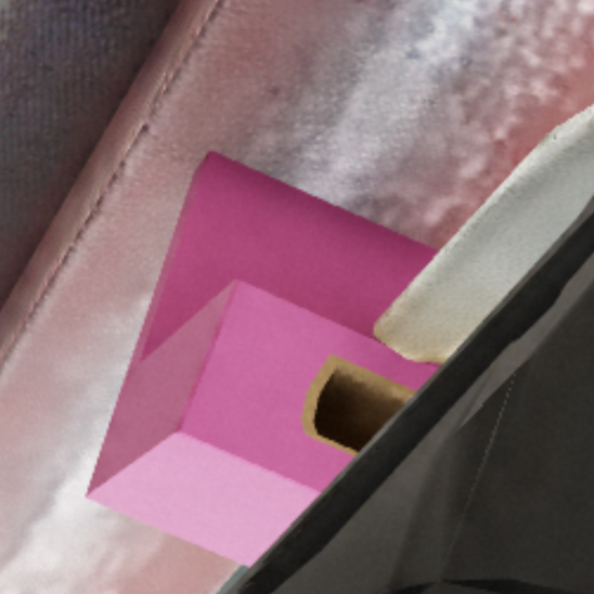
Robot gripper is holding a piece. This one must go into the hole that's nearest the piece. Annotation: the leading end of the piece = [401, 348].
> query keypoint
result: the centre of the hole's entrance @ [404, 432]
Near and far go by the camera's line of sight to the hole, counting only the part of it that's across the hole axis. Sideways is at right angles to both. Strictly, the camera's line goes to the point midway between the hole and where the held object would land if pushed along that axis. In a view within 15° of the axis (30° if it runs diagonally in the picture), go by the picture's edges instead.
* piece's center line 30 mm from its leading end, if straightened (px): [499, 288]
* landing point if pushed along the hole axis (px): [396, 352]
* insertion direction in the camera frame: [-0.30, 0.22, 0.93]
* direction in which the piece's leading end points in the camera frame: [-0.30, 0.24, 0.92]
